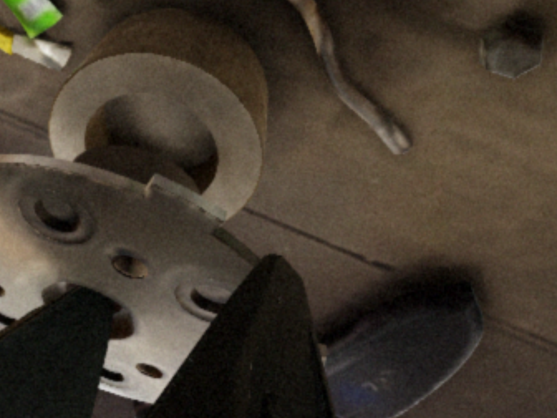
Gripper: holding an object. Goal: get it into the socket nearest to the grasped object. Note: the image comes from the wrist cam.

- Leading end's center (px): (133, 197)
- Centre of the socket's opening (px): (148, 154)
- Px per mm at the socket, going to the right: 2.6
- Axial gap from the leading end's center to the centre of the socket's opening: 26 mm
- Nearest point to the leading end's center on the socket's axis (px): (129, 198)
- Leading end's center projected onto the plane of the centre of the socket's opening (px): (151, 153)
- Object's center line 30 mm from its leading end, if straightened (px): (104, 266)

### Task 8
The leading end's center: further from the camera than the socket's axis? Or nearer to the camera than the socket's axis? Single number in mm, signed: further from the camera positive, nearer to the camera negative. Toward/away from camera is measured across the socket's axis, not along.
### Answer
-1

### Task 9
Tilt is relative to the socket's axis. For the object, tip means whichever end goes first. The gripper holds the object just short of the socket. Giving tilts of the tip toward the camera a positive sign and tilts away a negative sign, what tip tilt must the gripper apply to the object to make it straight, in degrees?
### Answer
-7°

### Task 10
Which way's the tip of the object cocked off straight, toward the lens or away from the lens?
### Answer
Toward
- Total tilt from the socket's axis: 7°
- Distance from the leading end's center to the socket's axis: 1 mm
